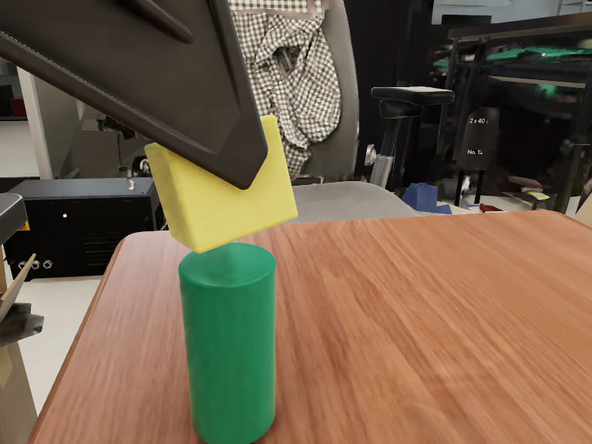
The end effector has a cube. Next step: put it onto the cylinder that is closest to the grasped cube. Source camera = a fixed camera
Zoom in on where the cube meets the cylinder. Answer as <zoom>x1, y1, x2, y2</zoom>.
<zoom>150, 150, 360, 360</zoom>
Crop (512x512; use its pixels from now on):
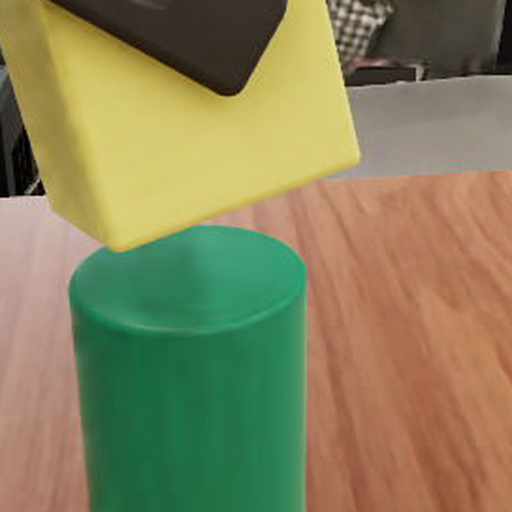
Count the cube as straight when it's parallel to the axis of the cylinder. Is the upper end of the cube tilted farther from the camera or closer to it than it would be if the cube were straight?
farther
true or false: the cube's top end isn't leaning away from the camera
false
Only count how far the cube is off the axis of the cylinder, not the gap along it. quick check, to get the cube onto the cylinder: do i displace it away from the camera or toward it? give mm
away from the camera, 2.1 mm
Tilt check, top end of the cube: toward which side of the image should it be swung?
Right
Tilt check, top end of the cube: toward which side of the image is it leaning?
Left
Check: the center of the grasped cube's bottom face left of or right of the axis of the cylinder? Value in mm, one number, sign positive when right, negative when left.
1.9
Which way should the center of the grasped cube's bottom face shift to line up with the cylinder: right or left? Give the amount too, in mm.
left, 1.9 mm
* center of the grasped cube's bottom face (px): [201, 191]
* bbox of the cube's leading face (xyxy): [51, 141, 366, 258]
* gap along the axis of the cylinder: 11.5 mm
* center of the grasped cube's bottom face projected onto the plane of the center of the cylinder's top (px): [204, 277]
